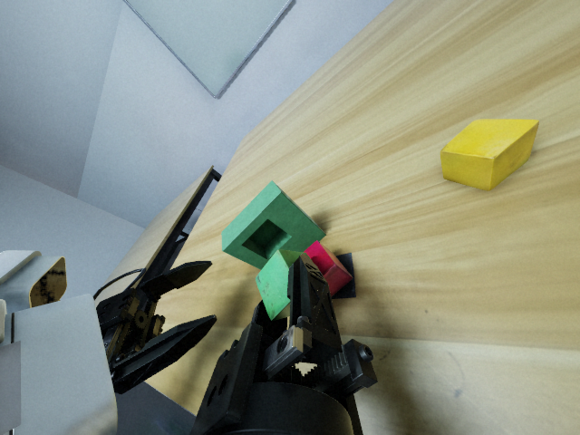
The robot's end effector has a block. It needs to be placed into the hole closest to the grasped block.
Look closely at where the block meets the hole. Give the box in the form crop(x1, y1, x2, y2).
crop(220, 200, 340, 320)
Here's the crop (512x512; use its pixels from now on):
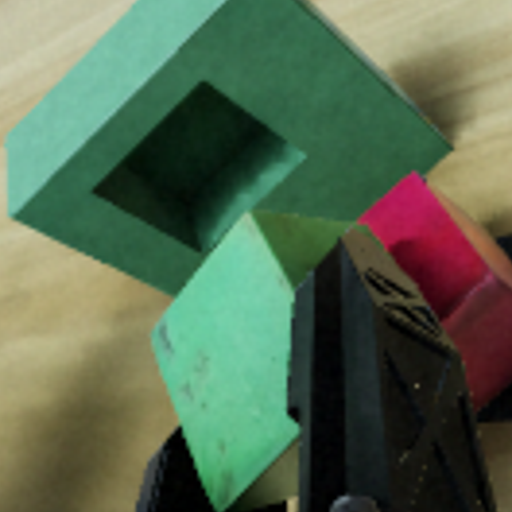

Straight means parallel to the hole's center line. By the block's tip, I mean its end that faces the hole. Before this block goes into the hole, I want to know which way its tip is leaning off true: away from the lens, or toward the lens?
Toward the lens

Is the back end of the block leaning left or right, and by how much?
Right, 5°

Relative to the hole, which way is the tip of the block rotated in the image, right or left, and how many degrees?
Left, 5 degrees

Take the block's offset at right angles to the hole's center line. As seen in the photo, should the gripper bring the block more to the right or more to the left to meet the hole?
It should bring it more to the left.

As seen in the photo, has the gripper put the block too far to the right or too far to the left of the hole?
It has put it too far to the right.

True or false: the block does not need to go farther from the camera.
False

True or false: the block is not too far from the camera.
True

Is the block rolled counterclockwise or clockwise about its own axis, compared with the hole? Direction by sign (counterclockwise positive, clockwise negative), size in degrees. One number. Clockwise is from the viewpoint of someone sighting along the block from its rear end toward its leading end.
14

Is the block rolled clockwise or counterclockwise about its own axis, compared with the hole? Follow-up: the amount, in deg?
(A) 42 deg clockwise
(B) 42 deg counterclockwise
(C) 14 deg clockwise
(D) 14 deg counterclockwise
D

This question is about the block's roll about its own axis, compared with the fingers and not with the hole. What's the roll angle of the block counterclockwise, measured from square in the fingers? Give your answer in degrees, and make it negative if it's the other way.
-1
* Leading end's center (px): (261, 276)
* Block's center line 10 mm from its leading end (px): (281, 313)
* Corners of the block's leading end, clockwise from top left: (247, 206), (368, 222), (273, 330), (144, 335)
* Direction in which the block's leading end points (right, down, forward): [-0.46, -0.62, 0.64]
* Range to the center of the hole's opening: 20.6 cm
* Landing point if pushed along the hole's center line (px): (211, 152)
